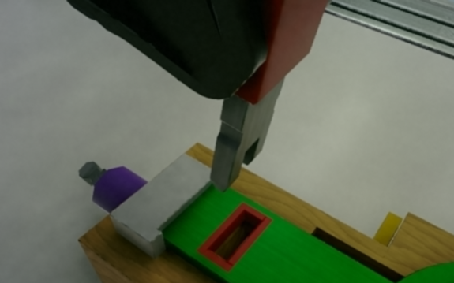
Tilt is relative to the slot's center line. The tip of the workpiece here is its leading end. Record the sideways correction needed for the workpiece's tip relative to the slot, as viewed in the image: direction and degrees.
Right, 9°

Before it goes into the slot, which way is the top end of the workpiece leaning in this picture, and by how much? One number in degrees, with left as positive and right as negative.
-9°

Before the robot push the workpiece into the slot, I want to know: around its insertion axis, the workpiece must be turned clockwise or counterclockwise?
Clockwise

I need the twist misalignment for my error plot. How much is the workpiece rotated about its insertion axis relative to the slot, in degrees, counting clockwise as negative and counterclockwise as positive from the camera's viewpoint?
5°

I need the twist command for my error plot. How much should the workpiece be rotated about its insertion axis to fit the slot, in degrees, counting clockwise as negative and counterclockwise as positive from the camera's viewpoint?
-5°

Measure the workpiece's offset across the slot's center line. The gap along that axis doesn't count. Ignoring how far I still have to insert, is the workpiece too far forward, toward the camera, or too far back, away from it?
It's too far forward.

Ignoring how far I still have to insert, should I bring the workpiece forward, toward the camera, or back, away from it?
I should bring it back.

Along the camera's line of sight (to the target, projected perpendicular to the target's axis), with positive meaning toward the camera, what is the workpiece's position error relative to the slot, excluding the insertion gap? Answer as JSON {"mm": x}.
{"mm": 1.5}

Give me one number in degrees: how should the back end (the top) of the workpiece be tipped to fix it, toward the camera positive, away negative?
-3°

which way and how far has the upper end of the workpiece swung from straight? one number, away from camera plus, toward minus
-3°

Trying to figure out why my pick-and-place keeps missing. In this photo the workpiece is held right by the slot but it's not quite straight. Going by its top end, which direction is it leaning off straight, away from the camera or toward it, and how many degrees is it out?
Toward the camera, 3°
